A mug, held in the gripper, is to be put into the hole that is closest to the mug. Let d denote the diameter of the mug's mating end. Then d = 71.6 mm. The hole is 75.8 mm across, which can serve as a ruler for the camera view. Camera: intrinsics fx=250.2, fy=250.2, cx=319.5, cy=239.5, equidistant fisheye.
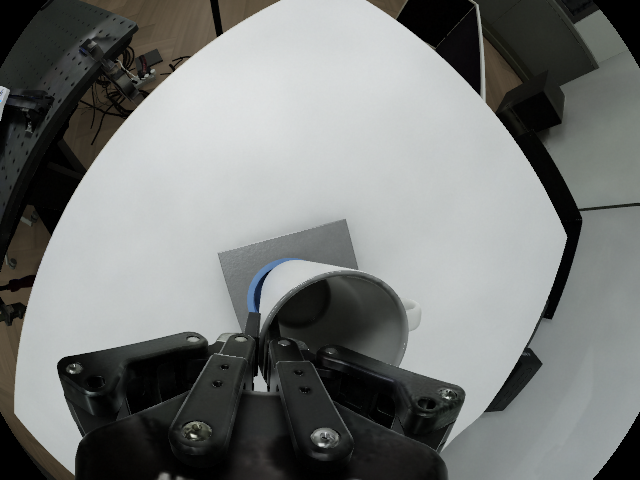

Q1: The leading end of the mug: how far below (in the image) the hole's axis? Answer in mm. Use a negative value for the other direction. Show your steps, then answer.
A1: Leading end at (296, 294), hole at (290, 301)
Gap along the axis ≈ 4.5 mm
Pushed straight in, it lands at (296, 293)
Its miss has a component of 7.4 px up in the image
Scale that way ≈ 0.96 px/mm
Offset = 7.4 / 0.96 = 7.7 mm
So: -7.7
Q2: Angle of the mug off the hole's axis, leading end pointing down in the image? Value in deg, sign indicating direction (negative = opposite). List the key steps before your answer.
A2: Leading end at (296, 294)
50 mm back along its center line: (307, 309)
If it were straight, that would be at (302, 307)
The difference has a component of 2.3 px down in the image
At about 1.2 px/mm, that's 2.3 / 1.2 = 1.9 mm
Its rear end leans asin(1.9 / 50) = 2° that way, so its leading end points up in the image
So: -2
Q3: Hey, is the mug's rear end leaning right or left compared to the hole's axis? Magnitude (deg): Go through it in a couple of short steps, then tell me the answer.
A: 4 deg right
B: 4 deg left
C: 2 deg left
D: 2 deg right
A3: Leading end at (296, 294)
50 mm back along its center line: (307, 309)
If it were straight, that would be at (302, 307)
The difference has a component of 4.5 px right
At about 1.24 px/mm, that's 4.5 / 1.24 = 3.6 mm
Its rear end leans asin(3.6 / 50) = 4° that way, so its leading end points left
So: A
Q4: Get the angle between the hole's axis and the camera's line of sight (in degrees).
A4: 14 deg
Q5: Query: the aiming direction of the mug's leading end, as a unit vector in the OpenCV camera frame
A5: [-0.26, -0.02, 0.96]
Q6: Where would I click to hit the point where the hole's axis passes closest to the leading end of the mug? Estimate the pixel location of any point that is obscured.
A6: (291, 302)
